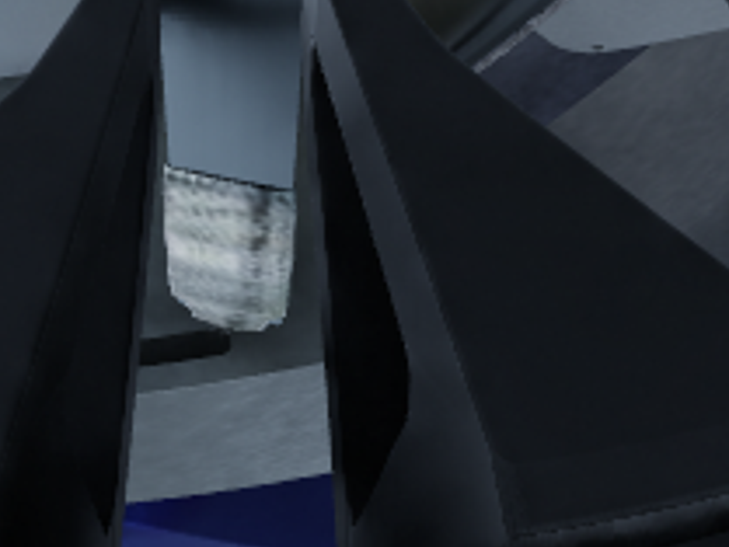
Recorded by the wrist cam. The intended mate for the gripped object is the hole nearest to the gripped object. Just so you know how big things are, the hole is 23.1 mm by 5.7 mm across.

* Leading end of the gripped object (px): [228, 323]
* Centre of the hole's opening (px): [162, 350]
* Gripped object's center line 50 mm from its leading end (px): [229, 149]
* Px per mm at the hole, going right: 6.0
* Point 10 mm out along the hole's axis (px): [150, 324]
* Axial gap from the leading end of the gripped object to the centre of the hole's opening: 3.1 mm
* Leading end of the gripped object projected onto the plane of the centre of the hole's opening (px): [231, 331]
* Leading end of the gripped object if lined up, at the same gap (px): [159, 342]

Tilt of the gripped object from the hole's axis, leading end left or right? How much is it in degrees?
Left, 9°

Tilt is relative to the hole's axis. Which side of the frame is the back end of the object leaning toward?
Right

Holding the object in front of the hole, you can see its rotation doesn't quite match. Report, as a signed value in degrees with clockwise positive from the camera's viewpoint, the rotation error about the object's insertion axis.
+22 degrees

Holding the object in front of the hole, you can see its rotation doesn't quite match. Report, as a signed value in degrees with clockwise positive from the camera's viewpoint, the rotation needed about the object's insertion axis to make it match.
-22 degrees

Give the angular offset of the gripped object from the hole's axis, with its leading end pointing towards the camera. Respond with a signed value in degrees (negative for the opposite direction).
-3
